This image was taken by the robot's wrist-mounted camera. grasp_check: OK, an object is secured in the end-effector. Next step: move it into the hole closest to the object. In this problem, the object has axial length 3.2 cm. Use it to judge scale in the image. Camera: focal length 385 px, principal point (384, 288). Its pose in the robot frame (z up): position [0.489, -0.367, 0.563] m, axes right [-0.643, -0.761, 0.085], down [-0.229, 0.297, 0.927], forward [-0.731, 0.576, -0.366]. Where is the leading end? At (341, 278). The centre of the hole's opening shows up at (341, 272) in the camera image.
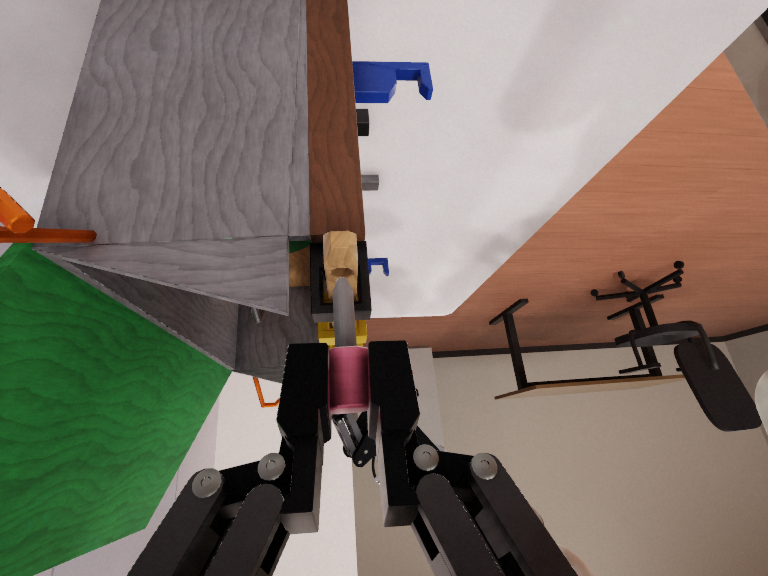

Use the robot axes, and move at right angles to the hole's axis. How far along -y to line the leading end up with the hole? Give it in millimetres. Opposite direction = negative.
-6.2
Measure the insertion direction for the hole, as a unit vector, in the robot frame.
[0.00, 0.00, -1.00]
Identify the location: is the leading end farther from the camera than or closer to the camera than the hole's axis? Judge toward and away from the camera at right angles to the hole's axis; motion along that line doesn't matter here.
closer
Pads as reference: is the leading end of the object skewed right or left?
left
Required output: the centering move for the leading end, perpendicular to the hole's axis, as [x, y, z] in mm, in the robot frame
[-6.2, 6.2, 0.0]
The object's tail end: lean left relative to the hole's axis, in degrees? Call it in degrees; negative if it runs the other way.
0
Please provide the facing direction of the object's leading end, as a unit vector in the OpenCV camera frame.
[-0.09, -0.92, 0.38]
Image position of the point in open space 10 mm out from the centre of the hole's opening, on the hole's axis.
(343, 307)
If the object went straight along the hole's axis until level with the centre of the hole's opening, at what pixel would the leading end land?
(341, 258)
